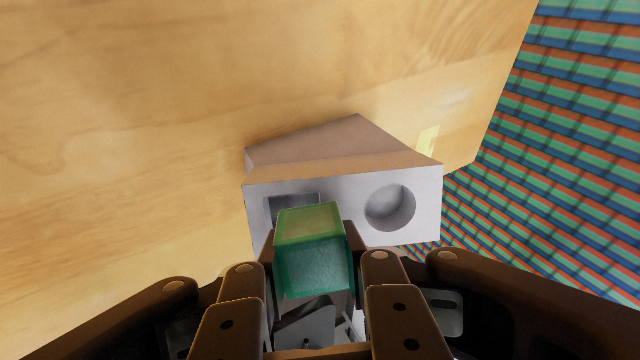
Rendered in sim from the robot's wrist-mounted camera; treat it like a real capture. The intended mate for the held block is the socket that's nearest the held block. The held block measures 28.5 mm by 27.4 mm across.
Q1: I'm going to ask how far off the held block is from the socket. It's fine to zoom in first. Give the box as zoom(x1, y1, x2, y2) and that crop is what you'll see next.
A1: zoom(180, 160, 360, 340)
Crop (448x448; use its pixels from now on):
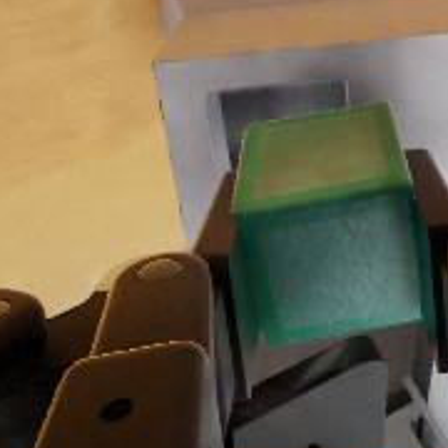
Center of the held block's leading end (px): (328, 170)
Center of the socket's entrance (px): (283, 146)
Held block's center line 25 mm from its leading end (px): (334, 253)
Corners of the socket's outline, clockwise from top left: (203, 92), (347, 76), (358, 197), (224, 213)
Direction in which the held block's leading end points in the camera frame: [-0.07, -0.37, 0.93]
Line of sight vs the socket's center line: 26°
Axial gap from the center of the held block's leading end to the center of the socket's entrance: 11.2 mm
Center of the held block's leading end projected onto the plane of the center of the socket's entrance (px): (326, 146)
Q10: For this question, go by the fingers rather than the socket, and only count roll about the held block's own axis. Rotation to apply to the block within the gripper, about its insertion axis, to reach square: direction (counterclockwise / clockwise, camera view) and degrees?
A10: clockwise, 5°
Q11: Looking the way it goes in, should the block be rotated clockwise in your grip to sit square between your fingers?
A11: Yes
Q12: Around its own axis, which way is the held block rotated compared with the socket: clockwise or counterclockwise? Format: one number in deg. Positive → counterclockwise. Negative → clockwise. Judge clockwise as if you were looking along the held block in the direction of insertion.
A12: 4
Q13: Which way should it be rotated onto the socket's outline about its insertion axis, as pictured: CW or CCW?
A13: CW
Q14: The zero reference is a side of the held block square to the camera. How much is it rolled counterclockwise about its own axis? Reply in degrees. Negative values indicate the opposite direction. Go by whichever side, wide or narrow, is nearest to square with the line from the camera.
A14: 6
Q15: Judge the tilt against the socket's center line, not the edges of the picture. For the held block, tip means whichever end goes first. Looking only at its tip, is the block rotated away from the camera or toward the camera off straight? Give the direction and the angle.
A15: Toward the camera, 5°
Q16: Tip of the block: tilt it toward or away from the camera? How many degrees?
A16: Away, 5°
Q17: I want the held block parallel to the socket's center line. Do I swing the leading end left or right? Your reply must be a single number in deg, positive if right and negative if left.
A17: 0
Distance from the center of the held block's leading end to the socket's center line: 9.2 mm
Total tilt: 5°
